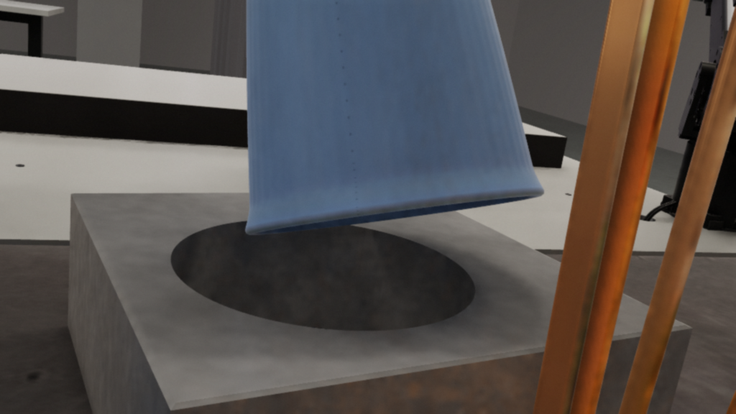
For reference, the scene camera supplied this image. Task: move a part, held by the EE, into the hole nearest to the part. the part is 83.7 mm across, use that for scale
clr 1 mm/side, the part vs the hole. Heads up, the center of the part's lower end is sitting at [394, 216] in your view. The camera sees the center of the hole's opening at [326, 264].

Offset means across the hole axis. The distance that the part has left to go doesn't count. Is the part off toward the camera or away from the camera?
away from the camera
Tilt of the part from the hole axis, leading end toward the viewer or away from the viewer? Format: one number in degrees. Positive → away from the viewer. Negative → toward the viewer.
-17
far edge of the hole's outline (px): [336, 223]
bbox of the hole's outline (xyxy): [170, 219, 474, 330]
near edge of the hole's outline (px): [309, 327]
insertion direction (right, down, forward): [-0.13, 0.96, 0.25]
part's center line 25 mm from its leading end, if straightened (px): [407, 129]
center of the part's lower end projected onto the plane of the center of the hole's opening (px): [386, 269]
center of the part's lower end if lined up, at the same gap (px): [332, 209]
